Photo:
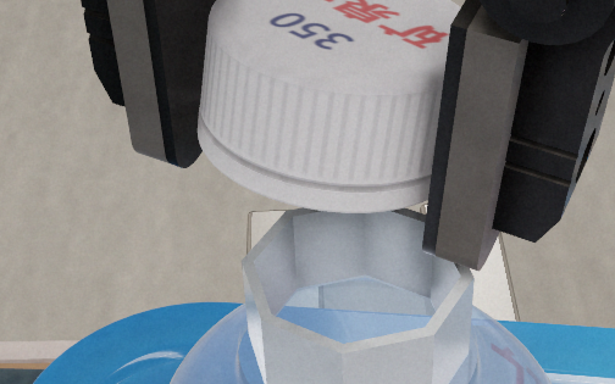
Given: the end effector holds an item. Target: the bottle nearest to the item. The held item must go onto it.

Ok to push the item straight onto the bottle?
No. Tilt the item's tail end 9 degrees left and 8 degrees toward the camera, pivoting on its bottom. Shift the item 3 mm right and 14 mm toward the camera. Then guide it straight on.
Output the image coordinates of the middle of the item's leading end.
[328, 141]
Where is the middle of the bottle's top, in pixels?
[354, 268]
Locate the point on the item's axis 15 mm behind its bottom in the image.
[344, 32]
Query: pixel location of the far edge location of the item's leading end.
[325, 81]
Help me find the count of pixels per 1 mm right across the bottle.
8.4
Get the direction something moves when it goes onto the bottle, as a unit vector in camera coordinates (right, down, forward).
[0.13, 0.76, 0.64]
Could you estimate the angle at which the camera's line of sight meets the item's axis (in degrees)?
61 degrees
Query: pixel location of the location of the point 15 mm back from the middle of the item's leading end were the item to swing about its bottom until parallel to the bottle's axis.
[324, 39]
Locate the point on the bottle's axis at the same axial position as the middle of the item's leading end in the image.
[353, 216]
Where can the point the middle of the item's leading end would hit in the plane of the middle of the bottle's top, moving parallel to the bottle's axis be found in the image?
[330, 192]
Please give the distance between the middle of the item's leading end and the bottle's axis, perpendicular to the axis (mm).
15 mm
